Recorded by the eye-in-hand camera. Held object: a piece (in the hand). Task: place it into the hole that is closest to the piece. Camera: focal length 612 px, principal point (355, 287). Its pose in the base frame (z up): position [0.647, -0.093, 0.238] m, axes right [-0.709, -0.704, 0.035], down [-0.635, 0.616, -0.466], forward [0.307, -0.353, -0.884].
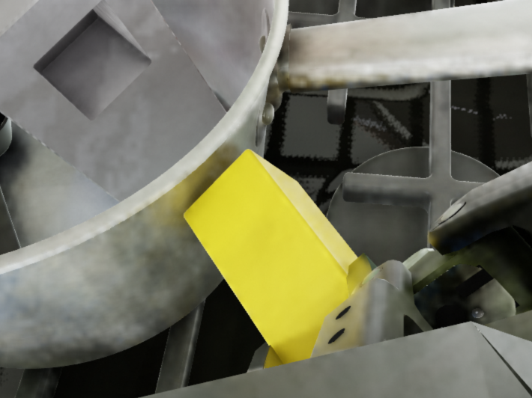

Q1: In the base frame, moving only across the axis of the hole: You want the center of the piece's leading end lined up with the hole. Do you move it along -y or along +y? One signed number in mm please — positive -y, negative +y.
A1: -2
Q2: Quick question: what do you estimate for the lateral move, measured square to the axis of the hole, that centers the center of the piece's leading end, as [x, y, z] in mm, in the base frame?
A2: [0.0, 1.5, 6.2]
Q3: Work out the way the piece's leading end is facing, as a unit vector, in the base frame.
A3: [0.98, -0.19, -0.03]
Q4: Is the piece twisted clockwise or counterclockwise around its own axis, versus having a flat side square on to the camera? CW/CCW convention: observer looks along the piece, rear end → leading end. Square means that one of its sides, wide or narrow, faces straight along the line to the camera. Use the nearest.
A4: counterclockwise
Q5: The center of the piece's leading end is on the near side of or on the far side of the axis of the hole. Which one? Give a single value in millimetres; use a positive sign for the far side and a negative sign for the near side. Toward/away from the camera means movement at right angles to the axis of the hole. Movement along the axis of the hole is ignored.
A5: 6
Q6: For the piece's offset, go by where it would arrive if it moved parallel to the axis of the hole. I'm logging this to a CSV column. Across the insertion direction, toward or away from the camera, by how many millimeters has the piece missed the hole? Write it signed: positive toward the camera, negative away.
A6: -6
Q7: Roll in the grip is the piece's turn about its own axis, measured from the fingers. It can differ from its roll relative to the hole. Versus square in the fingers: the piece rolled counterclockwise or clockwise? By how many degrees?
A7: 5 degrees counterclockwise
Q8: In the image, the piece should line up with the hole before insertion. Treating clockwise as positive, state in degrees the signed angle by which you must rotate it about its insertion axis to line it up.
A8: +14°
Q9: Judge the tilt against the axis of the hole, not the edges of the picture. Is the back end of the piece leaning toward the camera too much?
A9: Yes
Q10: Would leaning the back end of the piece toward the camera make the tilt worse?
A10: Yes
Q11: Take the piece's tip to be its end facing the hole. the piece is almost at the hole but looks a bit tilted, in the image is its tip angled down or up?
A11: its tip is angled up.
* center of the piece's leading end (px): (242, 196)
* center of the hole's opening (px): (97, 64)
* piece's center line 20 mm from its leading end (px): (276, 244)
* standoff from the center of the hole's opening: 67 mm
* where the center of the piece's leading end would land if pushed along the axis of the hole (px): (107, 76)
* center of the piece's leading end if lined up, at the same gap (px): (235, 186)
